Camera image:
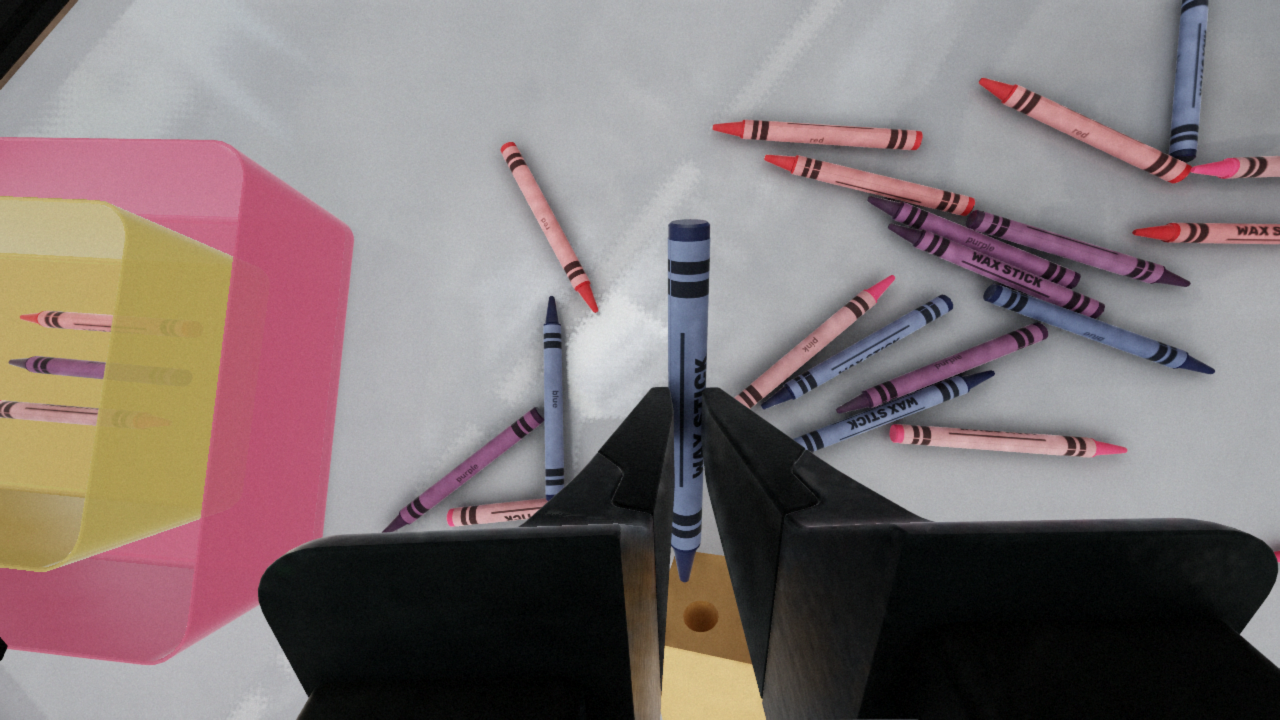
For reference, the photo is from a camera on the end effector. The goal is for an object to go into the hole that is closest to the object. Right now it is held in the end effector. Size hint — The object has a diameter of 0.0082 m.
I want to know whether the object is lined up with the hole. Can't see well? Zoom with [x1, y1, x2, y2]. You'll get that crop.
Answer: [560, 440, 810, 690]
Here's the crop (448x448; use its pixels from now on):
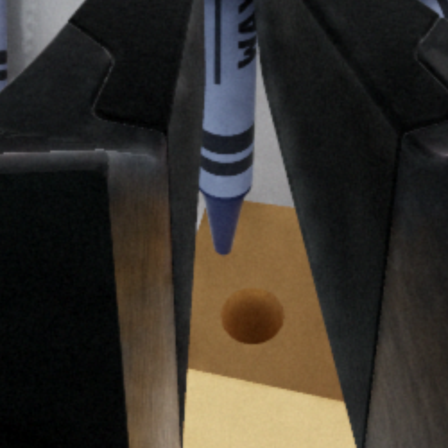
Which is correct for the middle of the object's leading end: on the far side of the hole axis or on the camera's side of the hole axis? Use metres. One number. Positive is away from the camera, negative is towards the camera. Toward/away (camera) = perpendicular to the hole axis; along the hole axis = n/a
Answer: -0.0033
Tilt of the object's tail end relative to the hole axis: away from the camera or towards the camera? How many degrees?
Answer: 0 deg
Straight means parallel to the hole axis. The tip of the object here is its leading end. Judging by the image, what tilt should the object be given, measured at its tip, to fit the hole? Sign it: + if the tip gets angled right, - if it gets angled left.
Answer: 7°
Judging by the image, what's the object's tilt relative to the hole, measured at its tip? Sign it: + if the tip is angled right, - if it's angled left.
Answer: -7°
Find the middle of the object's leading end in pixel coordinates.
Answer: (223, 250)
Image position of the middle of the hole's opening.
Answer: (252, 315)
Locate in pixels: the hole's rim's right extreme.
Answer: (283, 310)
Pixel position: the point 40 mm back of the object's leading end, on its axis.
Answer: (225, 25)
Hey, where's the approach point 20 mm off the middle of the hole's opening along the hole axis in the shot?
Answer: (238, 225)
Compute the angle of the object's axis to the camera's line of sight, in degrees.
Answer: 42 deg
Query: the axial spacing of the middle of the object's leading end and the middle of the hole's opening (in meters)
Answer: 0.0190 m
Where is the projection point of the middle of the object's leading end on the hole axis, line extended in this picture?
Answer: (239, 229)
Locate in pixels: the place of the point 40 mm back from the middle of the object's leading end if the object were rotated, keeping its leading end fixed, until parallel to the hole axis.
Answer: (186, 31)
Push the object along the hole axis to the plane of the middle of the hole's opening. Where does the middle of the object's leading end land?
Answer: (237, 336)
